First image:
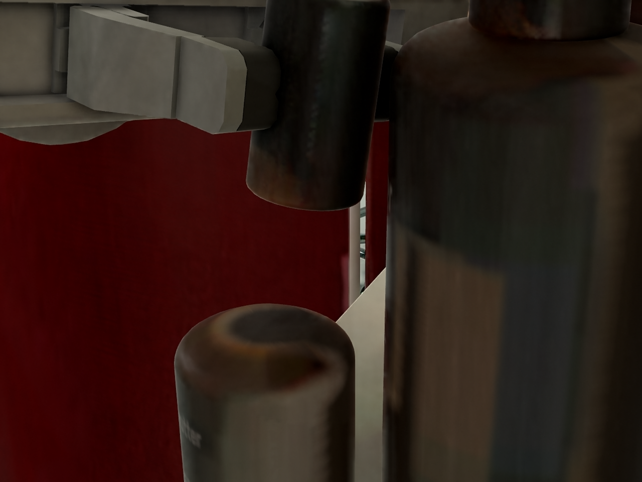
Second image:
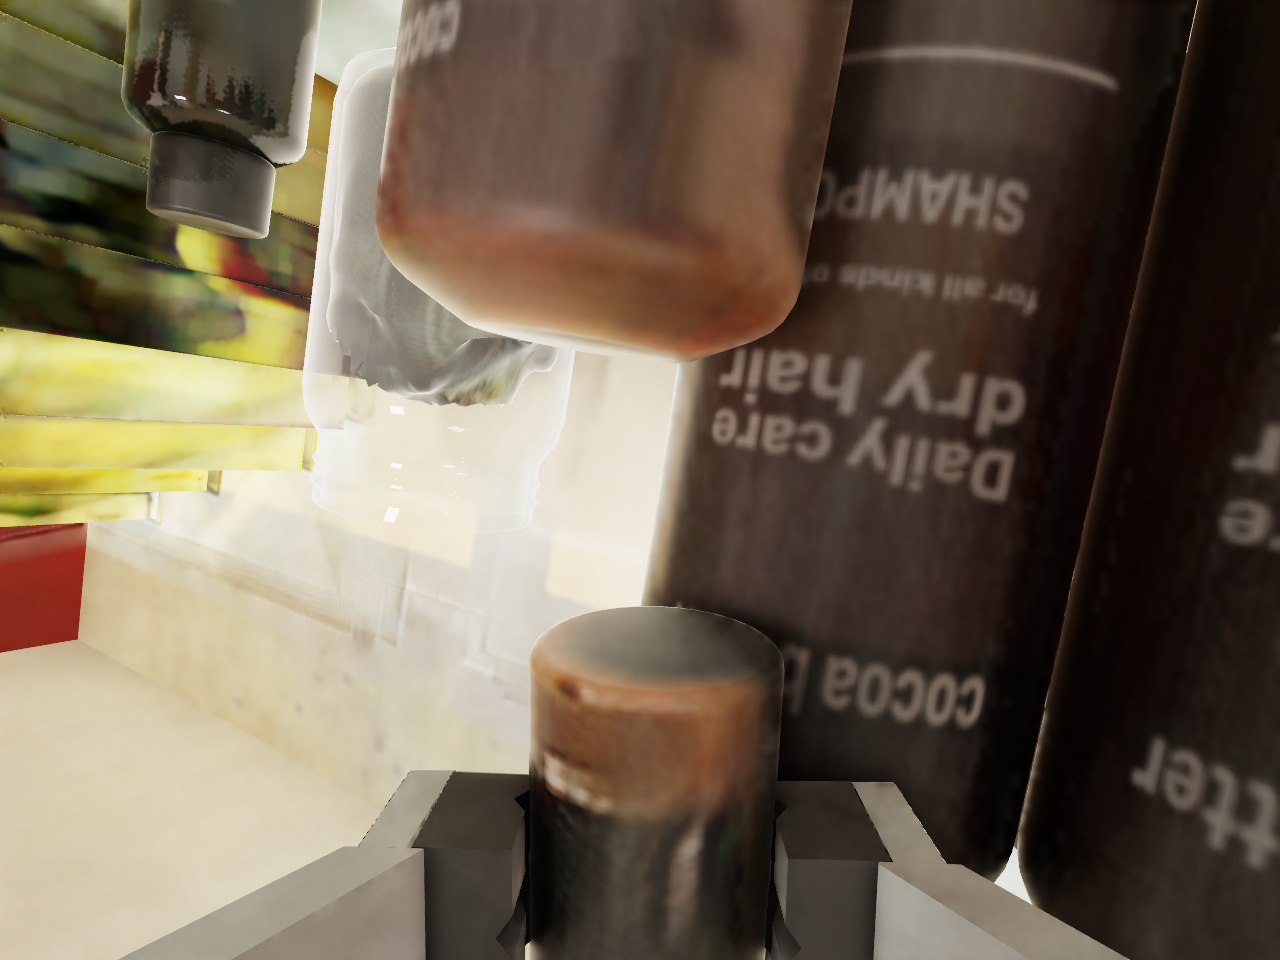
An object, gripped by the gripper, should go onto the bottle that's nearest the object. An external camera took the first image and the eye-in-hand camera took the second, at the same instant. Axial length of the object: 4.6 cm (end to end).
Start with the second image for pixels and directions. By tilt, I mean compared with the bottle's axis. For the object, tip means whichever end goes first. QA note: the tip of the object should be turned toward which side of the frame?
Right
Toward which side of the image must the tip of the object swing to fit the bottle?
Right
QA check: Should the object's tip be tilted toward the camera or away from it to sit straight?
The tip should be tilted 3° away from the camera.
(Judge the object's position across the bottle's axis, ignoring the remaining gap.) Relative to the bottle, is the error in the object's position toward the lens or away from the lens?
Toward the lens
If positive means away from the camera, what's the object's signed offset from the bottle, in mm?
-0.9 mm
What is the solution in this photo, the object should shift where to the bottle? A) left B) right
A
